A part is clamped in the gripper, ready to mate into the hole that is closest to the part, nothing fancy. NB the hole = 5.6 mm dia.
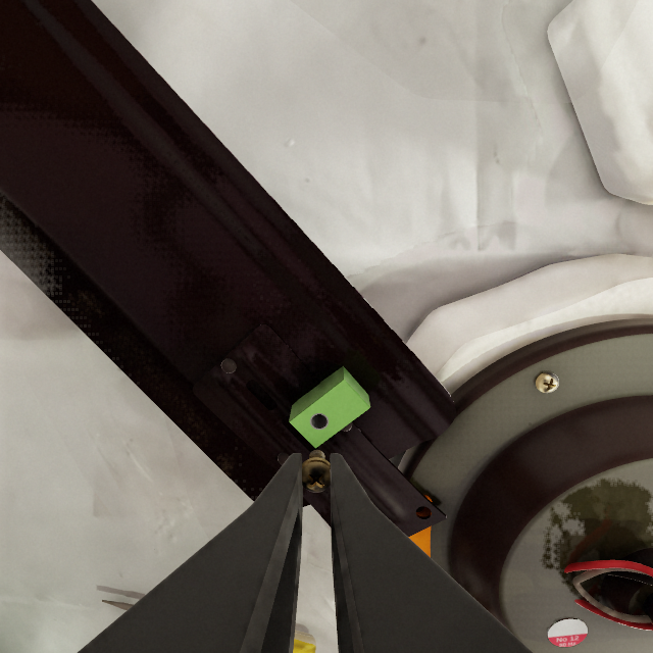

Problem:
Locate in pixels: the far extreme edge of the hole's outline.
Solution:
(318,428)

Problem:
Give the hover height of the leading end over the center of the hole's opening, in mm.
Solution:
18 mm

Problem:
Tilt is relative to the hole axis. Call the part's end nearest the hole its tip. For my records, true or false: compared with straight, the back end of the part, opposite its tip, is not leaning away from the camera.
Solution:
True

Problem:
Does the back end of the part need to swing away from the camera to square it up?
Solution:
Yes

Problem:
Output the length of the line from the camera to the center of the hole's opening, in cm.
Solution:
14.3 cm

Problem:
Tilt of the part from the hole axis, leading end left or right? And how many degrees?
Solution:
Left, 1°

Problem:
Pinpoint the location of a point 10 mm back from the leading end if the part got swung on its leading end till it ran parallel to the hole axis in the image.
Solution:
(315,477)

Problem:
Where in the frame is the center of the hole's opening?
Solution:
(319,421)

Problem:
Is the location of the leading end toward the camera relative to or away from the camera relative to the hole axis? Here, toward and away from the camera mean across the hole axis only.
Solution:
Away

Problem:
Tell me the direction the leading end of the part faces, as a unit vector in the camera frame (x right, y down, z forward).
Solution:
[0.00, -0.23, 0.97]

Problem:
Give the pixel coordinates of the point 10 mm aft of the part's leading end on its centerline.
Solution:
(316,474)

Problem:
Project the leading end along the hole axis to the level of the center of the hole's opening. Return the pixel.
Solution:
(319,425)
